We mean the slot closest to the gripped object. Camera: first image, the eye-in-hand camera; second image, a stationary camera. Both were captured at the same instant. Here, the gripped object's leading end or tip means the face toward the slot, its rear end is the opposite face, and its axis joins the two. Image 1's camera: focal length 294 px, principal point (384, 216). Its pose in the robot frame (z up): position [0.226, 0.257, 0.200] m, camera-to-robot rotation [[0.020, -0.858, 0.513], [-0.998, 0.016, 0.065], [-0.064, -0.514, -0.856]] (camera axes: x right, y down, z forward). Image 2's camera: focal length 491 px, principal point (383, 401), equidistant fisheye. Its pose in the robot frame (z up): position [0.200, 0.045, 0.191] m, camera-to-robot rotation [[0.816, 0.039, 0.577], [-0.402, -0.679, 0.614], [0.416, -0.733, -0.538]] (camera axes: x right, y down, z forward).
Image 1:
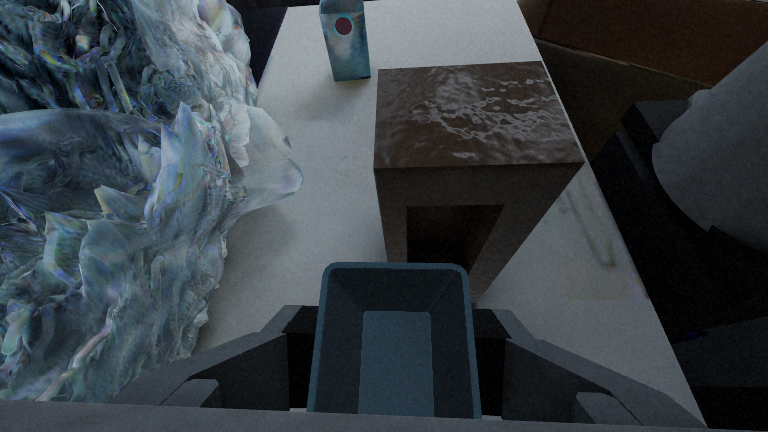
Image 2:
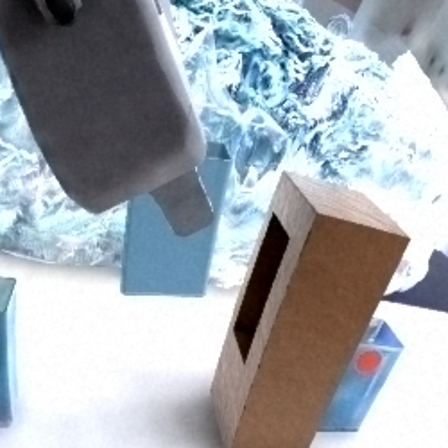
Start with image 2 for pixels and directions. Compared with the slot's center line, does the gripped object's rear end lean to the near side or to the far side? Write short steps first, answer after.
If it were straight, the gripped object would be seen about 77° from end-on
It's seen about 80° from end-on
Its rear end leans 80 - 77 = 3° to the far side, so its leading end points to the near side
=> far side
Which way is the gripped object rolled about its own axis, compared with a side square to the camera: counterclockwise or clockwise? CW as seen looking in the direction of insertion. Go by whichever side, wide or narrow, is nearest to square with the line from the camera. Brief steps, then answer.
Across its leading end, its midline runs from (203, 282) to (230, 151)
Square to the camera, that would run from (207, 292) to (225, 149)
So it's rolled about 23° clockwise
=> clockwise
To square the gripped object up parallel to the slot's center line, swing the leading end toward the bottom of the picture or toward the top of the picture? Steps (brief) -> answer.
Leading end at (214, 220)
30 mm back along its center line: (151, 216)
If it were straight, that would be at (152, 210)
The difference has a component of 5.6 px toward the bottom of the picture
At about 2.22 px/mm, that's 5.6 / 2.22 = 2.5 mm
Its rear end leans asin(2.5 / 30) = 5° that way, so its leading end points toward the top of the picture
=> down
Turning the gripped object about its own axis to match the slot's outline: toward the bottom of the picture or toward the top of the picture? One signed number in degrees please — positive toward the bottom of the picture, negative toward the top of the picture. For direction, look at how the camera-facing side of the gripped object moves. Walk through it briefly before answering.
Across its leading end, its midline runs from (203, 282) to (230, 151)
Matched to the slot, that would run from (203, 283) to (230, 151)
So it's rolled about 1° toward the bottom of the picture
=> -1
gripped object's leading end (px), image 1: (396, 293)
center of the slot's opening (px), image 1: (443, 250)
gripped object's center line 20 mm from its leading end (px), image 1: (395, 364)
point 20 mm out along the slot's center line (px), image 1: (448, 298)
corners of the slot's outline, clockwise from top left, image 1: (406, 206), (505, 204), (467, 277), (406, 277)
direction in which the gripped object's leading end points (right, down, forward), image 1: [0.03, -0.90, 0.43]
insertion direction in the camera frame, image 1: [0.02, -0.86, 0.51]
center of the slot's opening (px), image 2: (257, 289)
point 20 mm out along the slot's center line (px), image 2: (217, 283)
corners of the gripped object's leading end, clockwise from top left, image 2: (226, 143), (234, 161), (206, 298), (200, 268)
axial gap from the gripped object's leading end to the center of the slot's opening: 24.7 mm
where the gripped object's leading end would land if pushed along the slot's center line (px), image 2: (263, 229)
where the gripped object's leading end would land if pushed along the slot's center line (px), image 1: (396, 224)
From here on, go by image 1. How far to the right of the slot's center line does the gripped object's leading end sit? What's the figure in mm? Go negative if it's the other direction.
-17.8
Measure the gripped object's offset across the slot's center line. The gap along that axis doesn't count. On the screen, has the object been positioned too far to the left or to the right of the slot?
It has been positioned too far to the left.
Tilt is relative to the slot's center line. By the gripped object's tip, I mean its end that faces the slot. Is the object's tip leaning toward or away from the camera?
It's leaning toward the camera.
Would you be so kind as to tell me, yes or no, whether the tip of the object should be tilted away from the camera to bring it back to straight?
Yes
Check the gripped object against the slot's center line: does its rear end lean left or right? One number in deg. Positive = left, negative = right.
1
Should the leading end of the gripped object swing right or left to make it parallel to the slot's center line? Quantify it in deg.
1 degree left
